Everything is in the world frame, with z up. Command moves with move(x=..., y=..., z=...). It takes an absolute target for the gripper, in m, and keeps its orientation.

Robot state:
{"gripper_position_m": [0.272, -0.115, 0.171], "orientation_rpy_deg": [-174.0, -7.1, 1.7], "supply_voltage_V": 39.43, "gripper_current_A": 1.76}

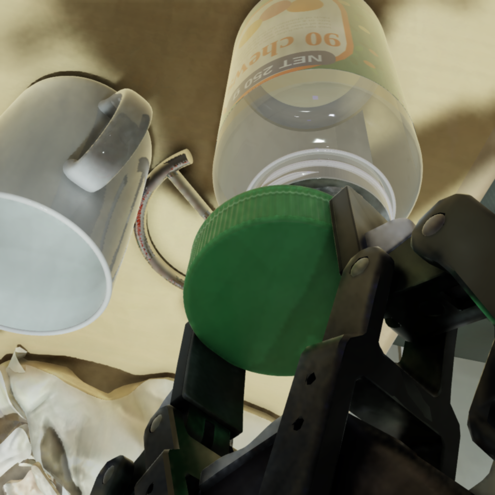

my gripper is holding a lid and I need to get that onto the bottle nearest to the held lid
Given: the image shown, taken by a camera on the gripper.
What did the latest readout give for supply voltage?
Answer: 39.43 V

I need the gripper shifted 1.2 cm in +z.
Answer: move(x=0.272, y=-0.115, z=0.183)

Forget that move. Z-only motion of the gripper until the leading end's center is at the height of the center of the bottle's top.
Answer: move(x=0.272, y=-0.115, z=0.154)
